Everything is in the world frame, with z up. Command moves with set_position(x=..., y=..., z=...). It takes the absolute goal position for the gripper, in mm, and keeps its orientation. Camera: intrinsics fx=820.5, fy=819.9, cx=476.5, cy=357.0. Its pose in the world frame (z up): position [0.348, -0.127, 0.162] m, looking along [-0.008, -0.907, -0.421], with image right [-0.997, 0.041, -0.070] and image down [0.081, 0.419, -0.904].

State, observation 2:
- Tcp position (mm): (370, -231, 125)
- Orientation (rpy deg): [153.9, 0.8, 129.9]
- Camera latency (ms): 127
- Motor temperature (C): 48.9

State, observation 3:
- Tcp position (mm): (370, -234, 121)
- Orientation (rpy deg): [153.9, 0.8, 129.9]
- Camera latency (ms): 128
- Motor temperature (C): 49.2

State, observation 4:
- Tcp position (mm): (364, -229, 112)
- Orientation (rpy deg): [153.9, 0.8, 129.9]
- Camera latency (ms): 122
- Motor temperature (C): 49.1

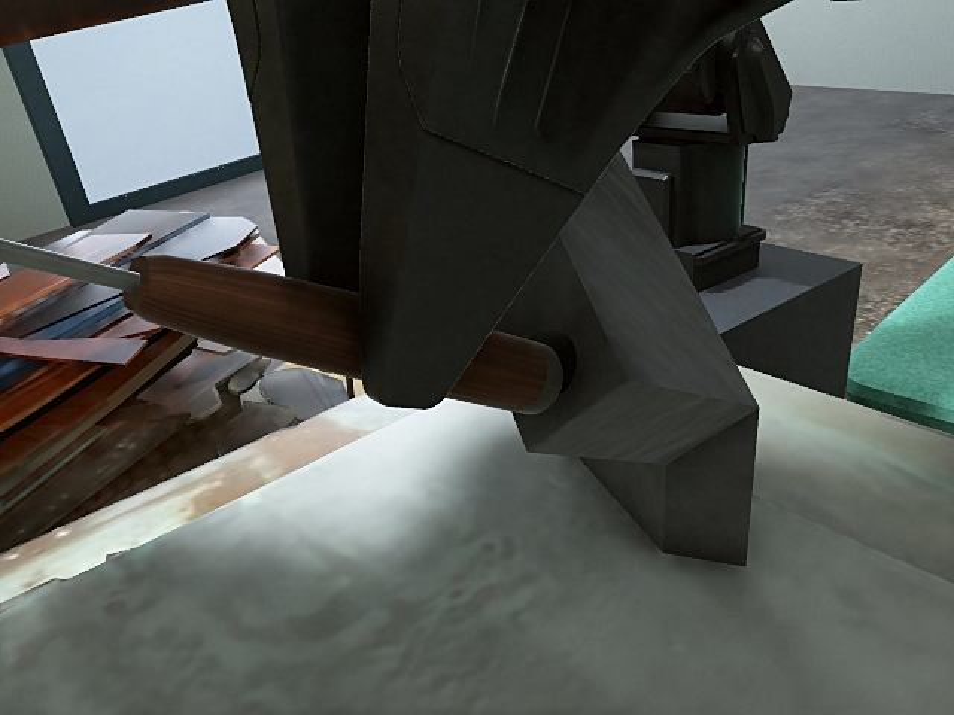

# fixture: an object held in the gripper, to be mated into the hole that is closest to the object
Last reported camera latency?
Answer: 122 ms
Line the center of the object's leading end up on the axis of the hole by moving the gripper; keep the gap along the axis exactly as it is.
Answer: set_position(x=365, y=-232, z=114)
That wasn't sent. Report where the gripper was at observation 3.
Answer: (370, -234, 121)
